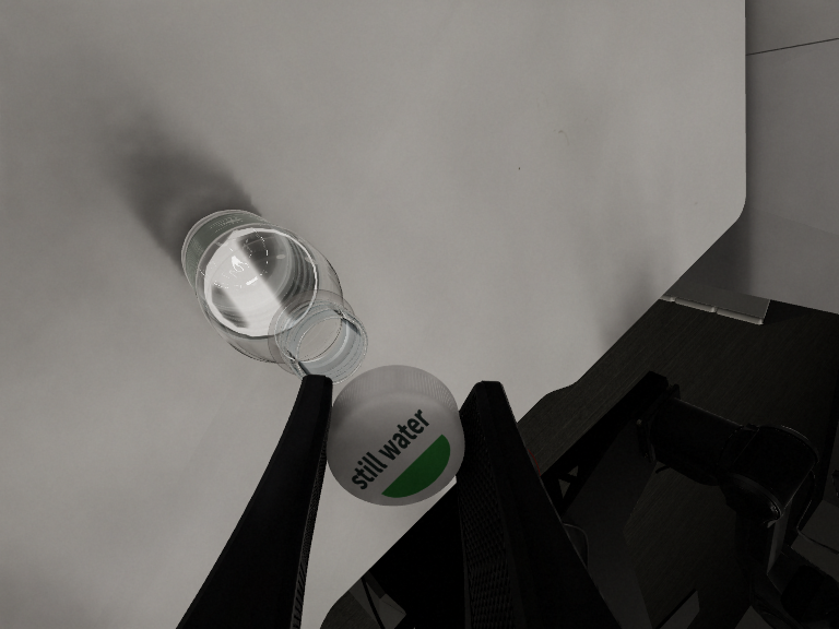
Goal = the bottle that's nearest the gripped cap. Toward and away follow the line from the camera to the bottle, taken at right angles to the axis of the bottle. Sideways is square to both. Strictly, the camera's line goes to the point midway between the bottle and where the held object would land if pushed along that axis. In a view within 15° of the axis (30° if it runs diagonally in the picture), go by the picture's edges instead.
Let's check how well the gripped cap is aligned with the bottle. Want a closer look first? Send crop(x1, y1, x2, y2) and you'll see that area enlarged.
crop(230, 260, 520, 550)
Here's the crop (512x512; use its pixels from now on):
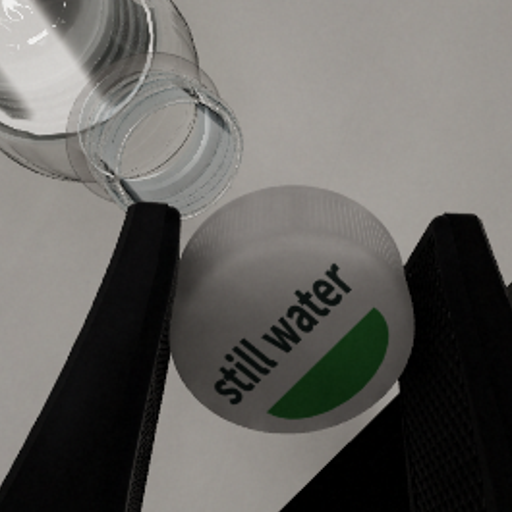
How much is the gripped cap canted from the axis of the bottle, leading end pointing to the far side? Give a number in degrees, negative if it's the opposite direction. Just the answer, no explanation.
+16
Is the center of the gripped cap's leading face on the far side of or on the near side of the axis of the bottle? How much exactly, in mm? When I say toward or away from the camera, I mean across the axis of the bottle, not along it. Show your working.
Leading end at (291, 285), bottle at (181, 161)
Gap along the axis ≈ 42.0 mm
Pushed straight on, it lands at (180, 174)
Its miss has a component of 8.8 px to the far side
Scale that way ≈ 4.71 px/mm
Offset = 8.8 / 4.71 = 1.9 mm
Answer: far side, 1.9 mm
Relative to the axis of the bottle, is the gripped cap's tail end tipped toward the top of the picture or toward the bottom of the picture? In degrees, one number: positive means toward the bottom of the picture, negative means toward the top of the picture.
+23
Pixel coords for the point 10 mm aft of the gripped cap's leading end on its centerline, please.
(293, 331)
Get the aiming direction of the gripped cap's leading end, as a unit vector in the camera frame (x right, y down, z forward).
[-0.08, -0.35, 0.93]
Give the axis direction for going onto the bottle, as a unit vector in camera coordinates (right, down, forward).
[-0.53, -0.28, 0.80]
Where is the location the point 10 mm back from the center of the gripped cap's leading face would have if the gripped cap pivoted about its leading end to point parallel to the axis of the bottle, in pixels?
(328, 322)
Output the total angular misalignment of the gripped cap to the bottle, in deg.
28°
